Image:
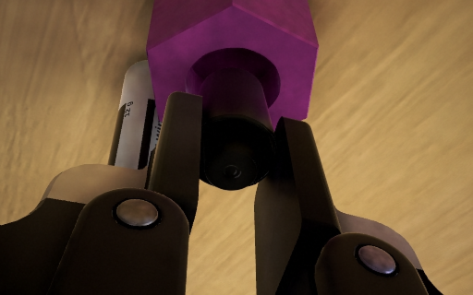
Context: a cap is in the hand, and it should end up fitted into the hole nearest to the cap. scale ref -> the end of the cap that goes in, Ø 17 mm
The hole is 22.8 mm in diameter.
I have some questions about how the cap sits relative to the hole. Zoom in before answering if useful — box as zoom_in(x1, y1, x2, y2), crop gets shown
zoom_in(110, 30, 360, 280)
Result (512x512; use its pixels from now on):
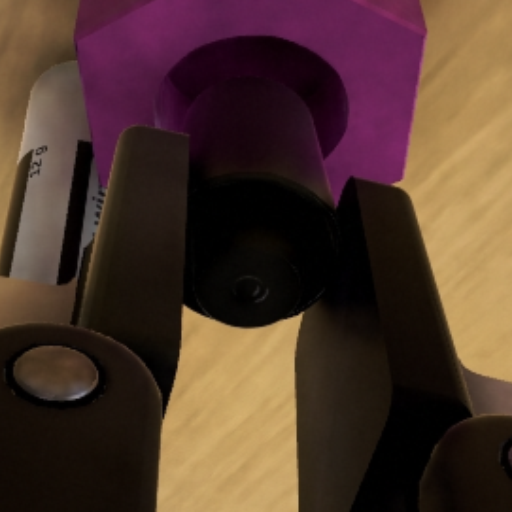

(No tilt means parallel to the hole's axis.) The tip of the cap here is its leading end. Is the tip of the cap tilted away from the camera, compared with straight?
Yes

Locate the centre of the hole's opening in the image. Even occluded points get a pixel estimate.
(251,116)

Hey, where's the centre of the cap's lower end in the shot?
(248,133)

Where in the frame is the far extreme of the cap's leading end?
(250,188)

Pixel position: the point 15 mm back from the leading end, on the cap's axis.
(248,209)

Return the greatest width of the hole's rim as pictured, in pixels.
195

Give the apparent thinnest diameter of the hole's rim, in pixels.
150

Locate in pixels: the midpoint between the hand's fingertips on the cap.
(240,243)

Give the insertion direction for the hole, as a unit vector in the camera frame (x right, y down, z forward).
[-0.03, -0.74, 0.67]

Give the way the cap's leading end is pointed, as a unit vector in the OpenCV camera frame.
[-0.01, -0.61, 0.80]

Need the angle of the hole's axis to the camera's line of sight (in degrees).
40

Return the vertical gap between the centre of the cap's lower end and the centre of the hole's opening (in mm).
3.2

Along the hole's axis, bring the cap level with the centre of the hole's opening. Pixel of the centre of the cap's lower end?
(248,115)
